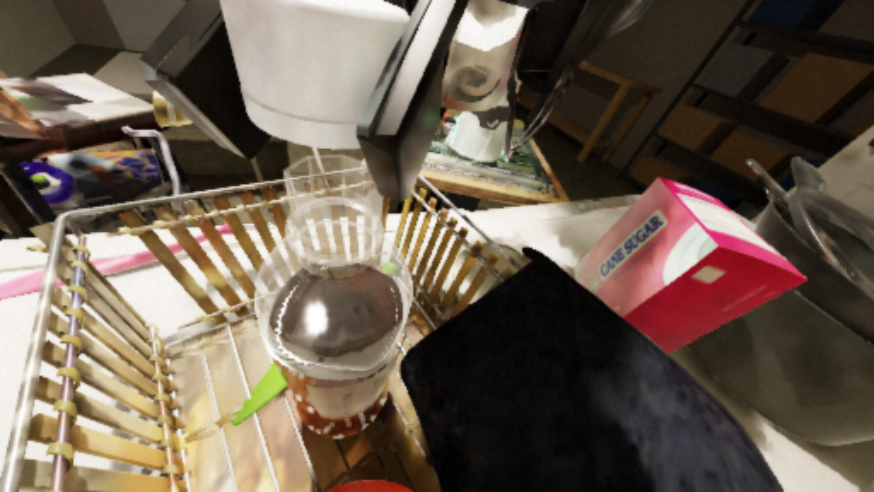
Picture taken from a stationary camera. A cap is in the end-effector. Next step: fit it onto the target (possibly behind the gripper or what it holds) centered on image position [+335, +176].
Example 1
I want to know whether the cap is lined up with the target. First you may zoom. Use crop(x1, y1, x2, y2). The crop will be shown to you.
crop(150, 0, 480, 330)
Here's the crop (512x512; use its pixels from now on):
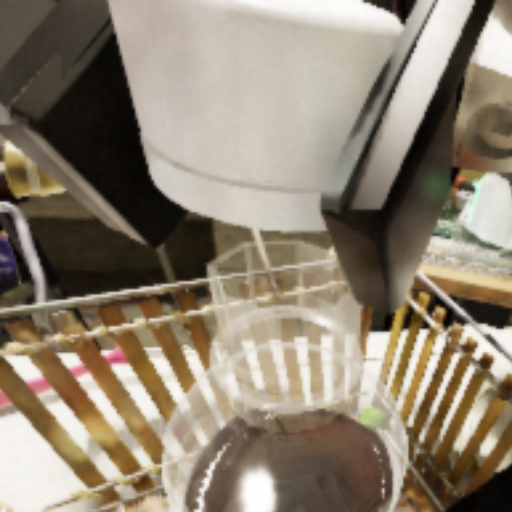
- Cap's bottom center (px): (281, 177)
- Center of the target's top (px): (287, 274)
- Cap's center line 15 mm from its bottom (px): (269, 39)
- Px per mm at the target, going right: 6.0
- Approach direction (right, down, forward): [-0.21, 0.71, 0.67]
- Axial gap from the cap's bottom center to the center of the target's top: 19.1 mm
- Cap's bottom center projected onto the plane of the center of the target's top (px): (287, 295)
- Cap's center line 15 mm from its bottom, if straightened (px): (274, 40)
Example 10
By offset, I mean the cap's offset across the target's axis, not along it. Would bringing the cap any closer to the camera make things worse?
Yes
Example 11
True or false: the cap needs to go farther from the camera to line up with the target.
True
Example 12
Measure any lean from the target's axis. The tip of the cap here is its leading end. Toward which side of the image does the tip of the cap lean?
Right
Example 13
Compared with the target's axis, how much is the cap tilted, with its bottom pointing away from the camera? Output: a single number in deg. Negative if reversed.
0
